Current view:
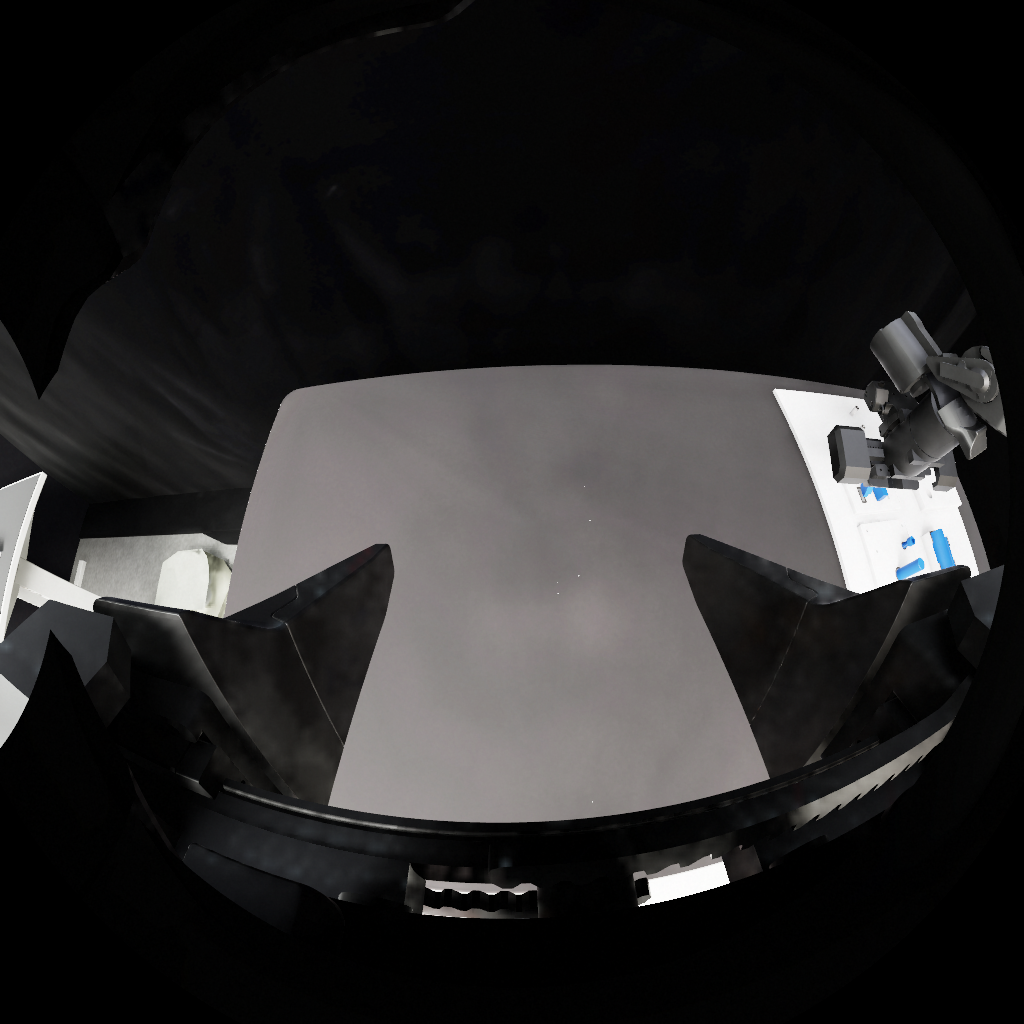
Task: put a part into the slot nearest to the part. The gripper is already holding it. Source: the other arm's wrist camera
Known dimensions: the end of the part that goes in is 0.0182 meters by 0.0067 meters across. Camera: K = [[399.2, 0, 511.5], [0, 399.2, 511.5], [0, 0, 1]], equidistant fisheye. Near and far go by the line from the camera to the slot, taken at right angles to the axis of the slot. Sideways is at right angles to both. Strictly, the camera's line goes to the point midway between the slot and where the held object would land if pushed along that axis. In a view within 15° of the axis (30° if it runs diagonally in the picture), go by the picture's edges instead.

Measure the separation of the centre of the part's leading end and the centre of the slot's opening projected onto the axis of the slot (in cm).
0.52
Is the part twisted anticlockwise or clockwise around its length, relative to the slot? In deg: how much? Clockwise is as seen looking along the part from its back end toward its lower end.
Hard to tell from this view: somewhere between 29° clockwise and 3° anticlockwise. A closer look or another angle would help.
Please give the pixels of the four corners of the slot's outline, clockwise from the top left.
[857, 488], [860, 488], [865, 501], [862, 501]
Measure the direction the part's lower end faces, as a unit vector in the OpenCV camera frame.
[0.29, 0.49, 0.82]
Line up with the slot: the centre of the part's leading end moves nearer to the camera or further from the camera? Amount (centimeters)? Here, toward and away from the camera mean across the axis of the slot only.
Unclear from this view: probably between 0.80 cm nearer and 0.30 cm further. I'd look again from closer, or from another side.
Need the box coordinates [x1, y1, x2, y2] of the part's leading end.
[860, 485, 866, 497]
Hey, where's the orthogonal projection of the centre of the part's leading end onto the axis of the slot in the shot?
[864, 493]
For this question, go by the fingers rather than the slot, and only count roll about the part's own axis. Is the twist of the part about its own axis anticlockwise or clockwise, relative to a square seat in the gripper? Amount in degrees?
Can't tell exactly from this view: probably between 23° clockwise and 10° anticlockwise. I'd look again from closer, or from another side.
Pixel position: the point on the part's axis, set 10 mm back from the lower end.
[866, 487]
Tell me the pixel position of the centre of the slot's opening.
[861, 494]
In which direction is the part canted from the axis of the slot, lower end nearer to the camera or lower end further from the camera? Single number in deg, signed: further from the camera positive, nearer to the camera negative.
12
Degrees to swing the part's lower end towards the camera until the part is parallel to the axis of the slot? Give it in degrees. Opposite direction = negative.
12
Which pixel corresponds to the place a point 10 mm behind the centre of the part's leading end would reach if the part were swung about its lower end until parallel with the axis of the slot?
[867, 487]
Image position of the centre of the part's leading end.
[863, 491]
